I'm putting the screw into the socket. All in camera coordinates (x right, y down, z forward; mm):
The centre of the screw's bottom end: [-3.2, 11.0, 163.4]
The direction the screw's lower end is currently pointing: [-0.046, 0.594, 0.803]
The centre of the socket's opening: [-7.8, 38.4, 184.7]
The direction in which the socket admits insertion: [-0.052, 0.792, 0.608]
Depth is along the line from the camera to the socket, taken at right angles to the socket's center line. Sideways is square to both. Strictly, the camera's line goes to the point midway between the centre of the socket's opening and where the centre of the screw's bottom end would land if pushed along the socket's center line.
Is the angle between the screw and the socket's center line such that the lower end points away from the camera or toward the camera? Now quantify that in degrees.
away, 16°
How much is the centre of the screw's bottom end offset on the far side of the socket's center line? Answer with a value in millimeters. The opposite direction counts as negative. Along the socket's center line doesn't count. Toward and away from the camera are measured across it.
-0.2
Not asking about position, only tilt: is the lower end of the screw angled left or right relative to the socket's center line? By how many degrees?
0°
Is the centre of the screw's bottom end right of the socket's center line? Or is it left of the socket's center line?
right
